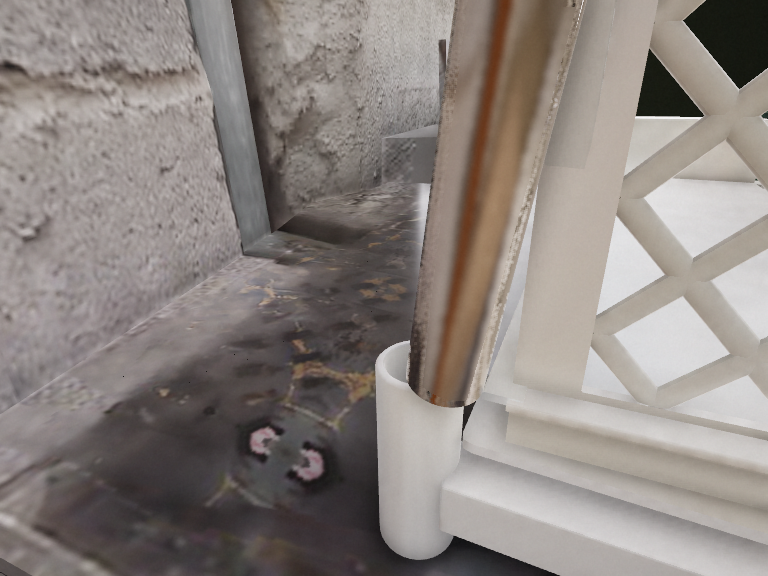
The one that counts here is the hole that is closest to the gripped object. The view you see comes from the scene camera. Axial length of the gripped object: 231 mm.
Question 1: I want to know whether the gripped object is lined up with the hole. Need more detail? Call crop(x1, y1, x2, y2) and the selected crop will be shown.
crop(260, 100, 680, 520)
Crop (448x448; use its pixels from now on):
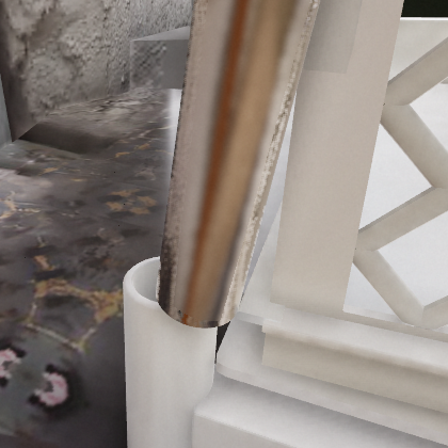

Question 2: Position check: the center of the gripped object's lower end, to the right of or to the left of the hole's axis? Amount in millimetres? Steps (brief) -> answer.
Leading end at (197, 296), hole at (171, 279)
Gap along the axis ≈ 3.2 mm
Pushed straight in, it lands at (196, 310)
Its miss has a component of 25.9 px to the right
Scale that way ≈ 5.03 px/mm
Offset = 25.9 / 5.03 = 5.1 mm
So: 5.1 mm right

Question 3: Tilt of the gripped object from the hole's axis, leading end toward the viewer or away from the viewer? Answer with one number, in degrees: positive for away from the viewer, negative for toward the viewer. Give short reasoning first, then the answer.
If it were straight, the gripped object would be seen about 55° from end-on
It's seen about 47° from end-on
Its back end leans 55 - 47 = 8° toward the viewer, so its leading end points away from the viewer
So: 8

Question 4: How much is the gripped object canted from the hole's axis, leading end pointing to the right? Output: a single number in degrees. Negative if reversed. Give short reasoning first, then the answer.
Leading end at (197, 296)
30 mm back along its center line: (225, 154)
If it were straight, that would be at (204, 142)
The difference has a component of 19.7 px to the right
At about 6.43 px/mm, that's 19.7 / 6.43 = 3.1 mm
Its back end leans asin(3.1 / 30) = 6° that way, so its leading end points to the left
So: -6

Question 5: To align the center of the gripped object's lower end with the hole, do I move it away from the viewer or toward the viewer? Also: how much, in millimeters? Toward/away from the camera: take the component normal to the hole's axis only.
9.9 mm away

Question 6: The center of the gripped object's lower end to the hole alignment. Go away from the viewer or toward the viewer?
away
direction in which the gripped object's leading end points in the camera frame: [-0.07, 0.84, 0.54]
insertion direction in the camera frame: [0.01, 0.91, 0.41]
